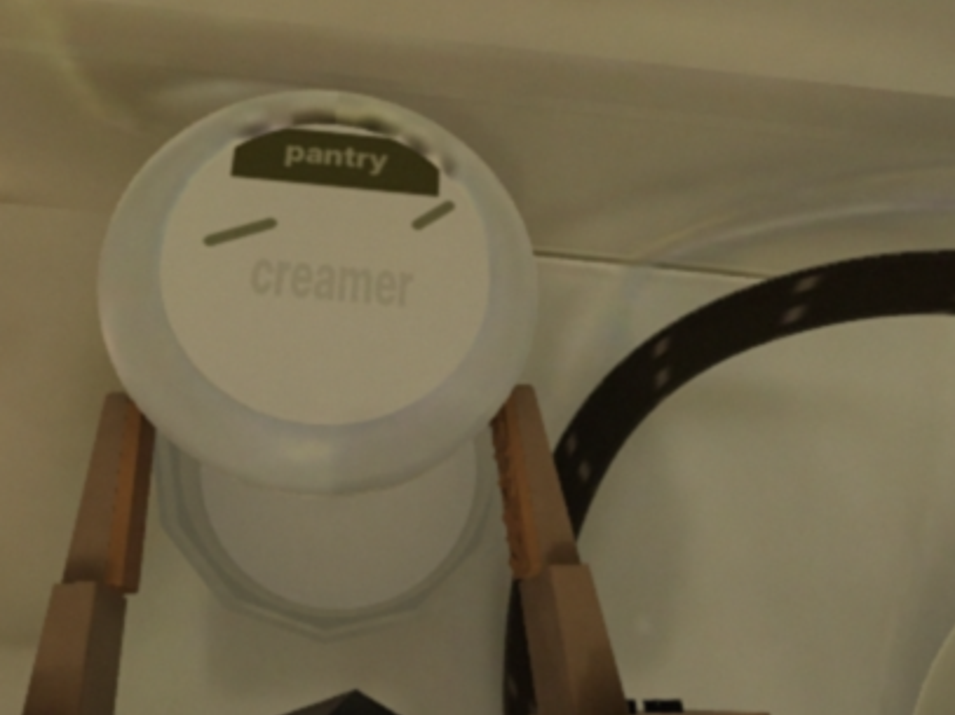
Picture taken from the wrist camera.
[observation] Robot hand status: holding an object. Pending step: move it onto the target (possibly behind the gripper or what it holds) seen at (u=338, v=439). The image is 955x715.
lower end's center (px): (324, 296)
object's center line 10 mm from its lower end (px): (325, 279)
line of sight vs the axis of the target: 9°
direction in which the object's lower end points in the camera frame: [-0.06, 0.30, 0.95]
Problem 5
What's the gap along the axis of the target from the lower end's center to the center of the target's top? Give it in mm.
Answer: Unclear from nearly end-on: roughly 4 to 20 mm. A look from the side would settle it.
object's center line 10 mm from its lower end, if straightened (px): (325, 279)
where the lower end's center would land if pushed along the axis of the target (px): (324, 306)
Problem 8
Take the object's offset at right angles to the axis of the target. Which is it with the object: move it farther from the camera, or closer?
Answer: Move it closer to the camera, 30.6 mm.
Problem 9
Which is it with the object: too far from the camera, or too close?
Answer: Too far from the camera, 30.6 mm.
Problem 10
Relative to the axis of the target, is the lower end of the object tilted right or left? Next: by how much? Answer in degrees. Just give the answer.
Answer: 0°
